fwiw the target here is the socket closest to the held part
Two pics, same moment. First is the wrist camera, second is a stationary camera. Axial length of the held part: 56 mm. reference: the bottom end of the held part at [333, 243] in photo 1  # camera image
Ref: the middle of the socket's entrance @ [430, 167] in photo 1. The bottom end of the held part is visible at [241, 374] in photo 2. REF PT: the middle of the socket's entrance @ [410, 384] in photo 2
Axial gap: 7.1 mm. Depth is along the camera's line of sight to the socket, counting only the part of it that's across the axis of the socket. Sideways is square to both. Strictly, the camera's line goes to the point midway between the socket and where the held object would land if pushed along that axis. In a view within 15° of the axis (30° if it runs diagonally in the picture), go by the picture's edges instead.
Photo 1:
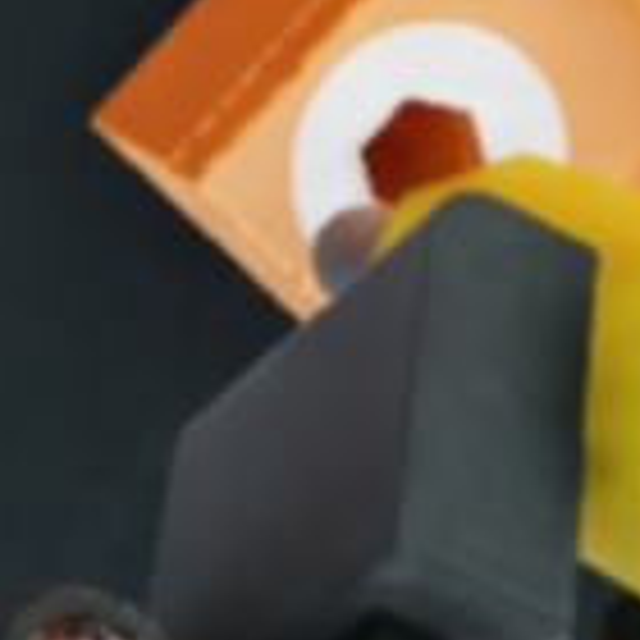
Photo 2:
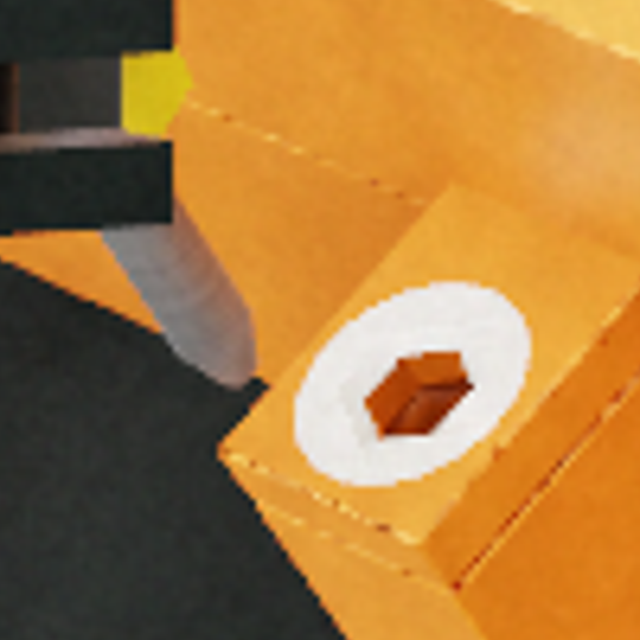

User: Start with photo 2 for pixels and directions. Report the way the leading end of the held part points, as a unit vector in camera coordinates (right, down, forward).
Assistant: [0.35, 0.66, 0.66]
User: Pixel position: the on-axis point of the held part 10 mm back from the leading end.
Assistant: [169, 262]
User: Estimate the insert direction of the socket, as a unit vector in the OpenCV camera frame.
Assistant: [0.36, 0.64, 0.68]
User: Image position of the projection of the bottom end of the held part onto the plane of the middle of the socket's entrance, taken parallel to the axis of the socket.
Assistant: [293, 449]
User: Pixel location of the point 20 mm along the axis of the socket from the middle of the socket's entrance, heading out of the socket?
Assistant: [266, 167]
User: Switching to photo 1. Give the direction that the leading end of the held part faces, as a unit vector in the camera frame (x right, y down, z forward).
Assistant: [-0.31, -0.18, 0.93]
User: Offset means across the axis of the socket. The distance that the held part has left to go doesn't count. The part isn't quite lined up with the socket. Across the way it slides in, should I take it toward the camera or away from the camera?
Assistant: away
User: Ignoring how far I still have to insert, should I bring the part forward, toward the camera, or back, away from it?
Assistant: I should bring it back.
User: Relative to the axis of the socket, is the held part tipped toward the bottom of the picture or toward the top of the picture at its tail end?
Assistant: up
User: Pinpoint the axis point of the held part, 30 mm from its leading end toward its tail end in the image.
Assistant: [567, 352]
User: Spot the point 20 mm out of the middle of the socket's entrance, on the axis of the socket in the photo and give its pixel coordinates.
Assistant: [576, 237]
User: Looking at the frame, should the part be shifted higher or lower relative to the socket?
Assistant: Higher
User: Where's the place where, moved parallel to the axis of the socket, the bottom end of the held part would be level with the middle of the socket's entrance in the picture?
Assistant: [289, 218]
